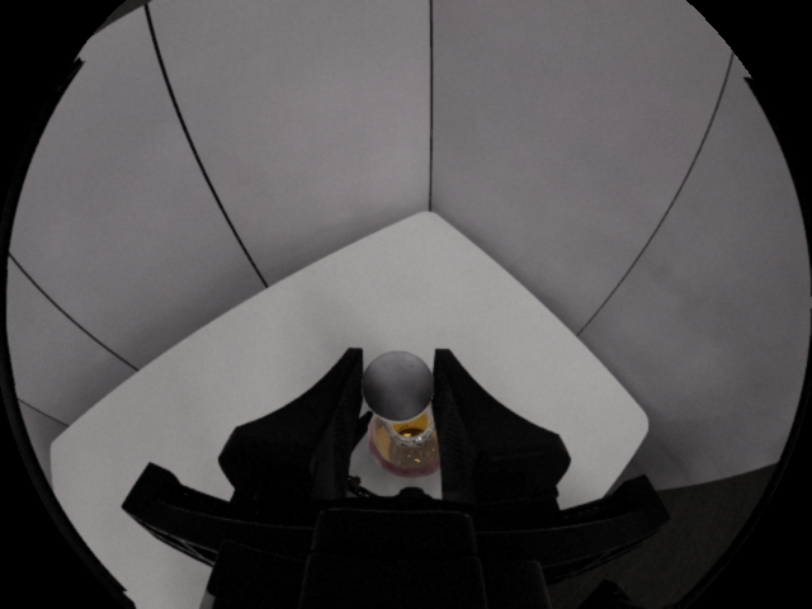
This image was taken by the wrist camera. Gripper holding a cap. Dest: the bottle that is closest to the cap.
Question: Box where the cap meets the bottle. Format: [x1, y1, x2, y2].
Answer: [330, 290, 480, 440]
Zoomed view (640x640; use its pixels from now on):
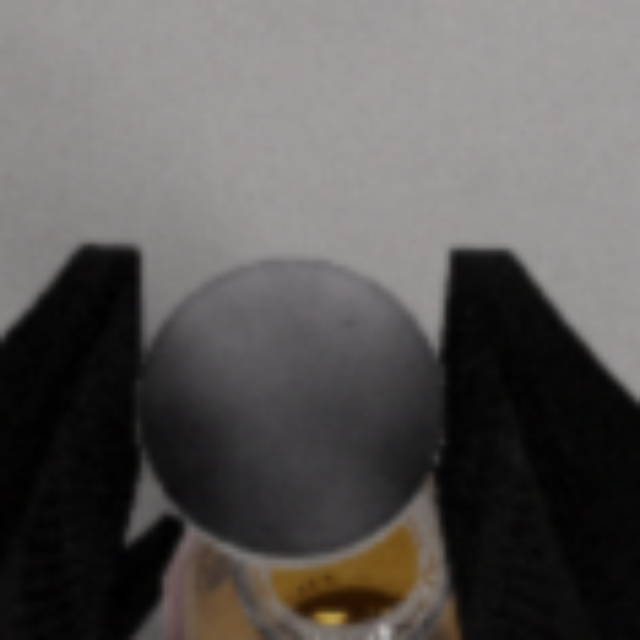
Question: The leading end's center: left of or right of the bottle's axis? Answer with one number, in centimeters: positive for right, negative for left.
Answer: -0.44
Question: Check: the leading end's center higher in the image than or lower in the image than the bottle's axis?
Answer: higher
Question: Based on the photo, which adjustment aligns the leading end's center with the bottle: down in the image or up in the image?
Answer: down
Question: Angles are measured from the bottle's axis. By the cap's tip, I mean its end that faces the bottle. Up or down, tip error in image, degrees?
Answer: Up 7°
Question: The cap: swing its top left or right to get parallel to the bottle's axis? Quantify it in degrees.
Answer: 2° left
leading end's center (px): [293, 426]
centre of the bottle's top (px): [341, 535]
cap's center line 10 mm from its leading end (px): [290, 406]
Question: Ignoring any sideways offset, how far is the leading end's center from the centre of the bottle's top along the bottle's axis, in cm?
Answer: Can't tell exactly from nearly end-on: roughly 2.10 to 3.70 cm. A side view would settle it.
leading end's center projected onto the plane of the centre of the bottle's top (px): [306, 490]
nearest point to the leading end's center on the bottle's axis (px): [335, 480]
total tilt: 7°
